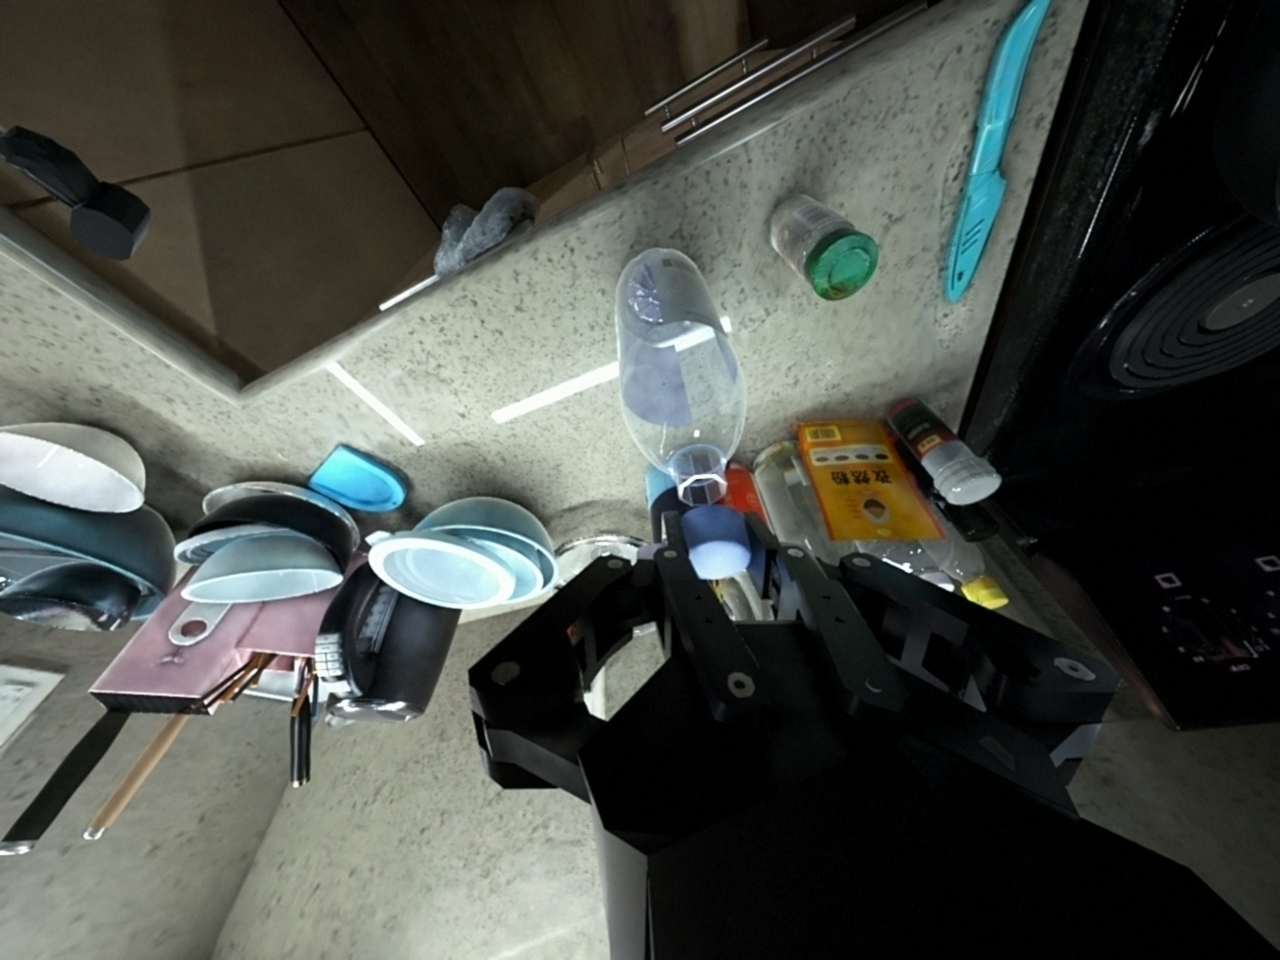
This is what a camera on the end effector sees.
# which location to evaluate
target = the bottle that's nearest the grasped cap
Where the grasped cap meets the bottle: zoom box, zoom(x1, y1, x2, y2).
zoom(640, 440, 800, 600)
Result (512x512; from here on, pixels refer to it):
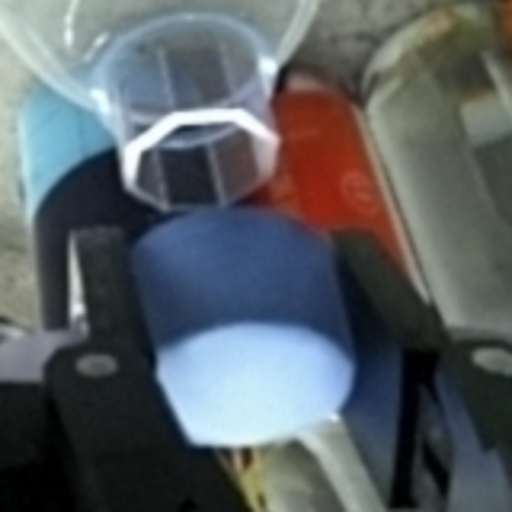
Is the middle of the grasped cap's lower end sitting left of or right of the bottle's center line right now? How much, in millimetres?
0.3 mm left
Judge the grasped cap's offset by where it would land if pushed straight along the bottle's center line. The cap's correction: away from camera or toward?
Away from the camera.
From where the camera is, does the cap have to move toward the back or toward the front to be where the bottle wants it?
back
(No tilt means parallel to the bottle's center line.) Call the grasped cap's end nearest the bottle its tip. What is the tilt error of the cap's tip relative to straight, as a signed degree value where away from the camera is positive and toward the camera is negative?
+4°
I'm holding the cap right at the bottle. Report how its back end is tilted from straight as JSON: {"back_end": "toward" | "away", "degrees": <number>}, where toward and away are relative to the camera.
{"back_end": "toward", "degrees": 4}
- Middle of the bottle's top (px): (200, 164)
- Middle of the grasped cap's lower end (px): (224, 277)
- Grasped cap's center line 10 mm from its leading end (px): (233, 335)
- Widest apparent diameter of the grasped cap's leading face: 216 px
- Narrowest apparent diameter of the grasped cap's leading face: 133 px
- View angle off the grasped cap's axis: 52 degrees
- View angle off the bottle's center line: 51 degrees
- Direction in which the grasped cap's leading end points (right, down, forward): [0.00, -0.69, 0.72]
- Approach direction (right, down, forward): [-0.05, -0.74, 0.67]
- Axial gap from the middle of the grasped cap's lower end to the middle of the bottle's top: 22.3 mm
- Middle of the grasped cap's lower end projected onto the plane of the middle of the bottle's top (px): (197, 157)
